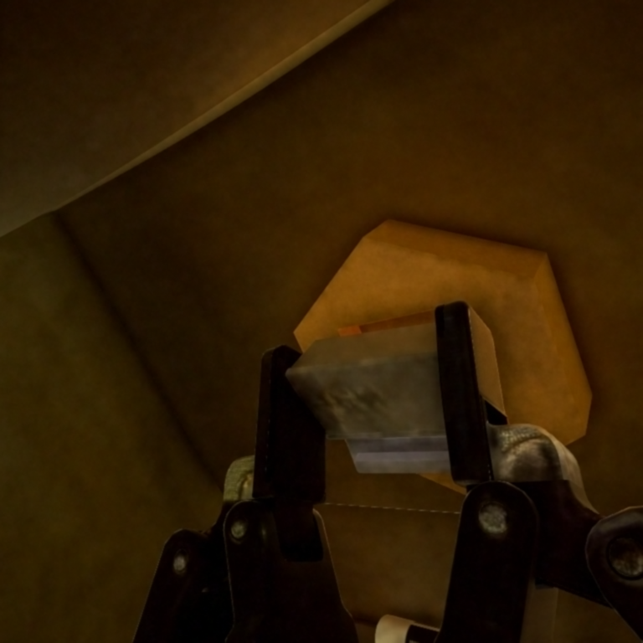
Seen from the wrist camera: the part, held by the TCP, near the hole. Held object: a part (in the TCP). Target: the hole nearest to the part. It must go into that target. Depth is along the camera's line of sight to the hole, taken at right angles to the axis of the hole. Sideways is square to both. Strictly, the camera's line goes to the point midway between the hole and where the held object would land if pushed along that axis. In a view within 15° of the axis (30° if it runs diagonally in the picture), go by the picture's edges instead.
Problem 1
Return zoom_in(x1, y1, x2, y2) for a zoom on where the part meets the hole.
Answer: zoom_in(230, 140, 610, 520)
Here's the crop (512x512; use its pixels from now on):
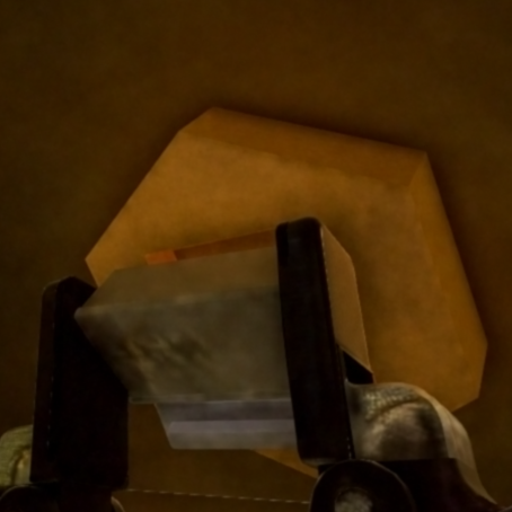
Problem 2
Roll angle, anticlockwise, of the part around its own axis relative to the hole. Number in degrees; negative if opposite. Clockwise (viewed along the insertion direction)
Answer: -6
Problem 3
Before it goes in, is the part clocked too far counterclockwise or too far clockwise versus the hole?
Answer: clockwise
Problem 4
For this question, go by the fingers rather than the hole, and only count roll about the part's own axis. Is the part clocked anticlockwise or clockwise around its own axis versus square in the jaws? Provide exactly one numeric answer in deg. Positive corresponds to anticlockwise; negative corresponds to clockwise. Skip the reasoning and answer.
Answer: -6
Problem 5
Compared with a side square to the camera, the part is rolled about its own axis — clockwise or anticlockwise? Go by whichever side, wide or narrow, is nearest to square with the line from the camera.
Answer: anticlockwise
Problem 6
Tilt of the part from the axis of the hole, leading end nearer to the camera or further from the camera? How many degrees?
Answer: further, 5°
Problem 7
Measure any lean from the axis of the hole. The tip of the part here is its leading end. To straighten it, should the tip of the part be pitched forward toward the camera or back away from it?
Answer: The tip should be pitched forward toward the camera.
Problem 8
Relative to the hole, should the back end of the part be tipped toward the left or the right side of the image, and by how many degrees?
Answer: Toward the left side, 6 degrees
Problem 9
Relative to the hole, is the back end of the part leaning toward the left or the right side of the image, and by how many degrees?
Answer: Toward the right side, 6 degrees
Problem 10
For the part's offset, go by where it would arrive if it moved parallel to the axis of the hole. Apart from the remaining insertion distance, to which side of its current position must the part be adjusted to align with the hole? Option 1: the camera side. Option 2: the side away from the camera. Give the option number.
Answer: 2
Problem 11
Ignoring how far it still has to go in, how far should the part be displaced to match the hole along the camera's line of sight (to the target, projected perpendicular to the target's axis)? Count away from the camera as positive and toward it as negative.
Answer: +5.4 mm
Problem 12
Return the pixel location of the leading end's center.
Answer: (235, 344)
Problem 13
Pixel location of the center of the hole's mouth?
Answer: (256, 321)
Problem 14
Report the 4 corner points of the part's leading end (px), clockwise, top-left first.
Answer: (112, 268), (315, 238), (364, 425), (172, 427)
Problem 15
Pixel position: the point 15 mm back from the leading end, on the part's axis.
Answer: (215, 388)
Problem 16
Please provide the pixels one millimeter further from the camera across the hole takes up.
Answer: 3.4
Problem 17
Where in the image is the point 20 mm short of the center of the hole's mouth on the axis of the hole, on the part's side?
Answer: (222, 371)
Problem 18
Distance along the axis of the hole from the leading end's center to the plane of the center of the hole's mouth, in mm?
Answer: 16.8 mm
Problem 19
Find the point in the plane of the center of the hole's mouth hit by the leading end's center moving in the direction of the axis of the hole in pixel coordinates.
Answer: (263, 303)
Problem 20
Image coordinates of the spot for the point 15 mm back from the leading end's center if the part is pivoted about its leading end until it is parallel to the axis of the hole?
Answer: (205, 388)
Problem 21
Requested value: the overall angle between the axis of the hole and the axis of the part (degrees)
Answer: 8°
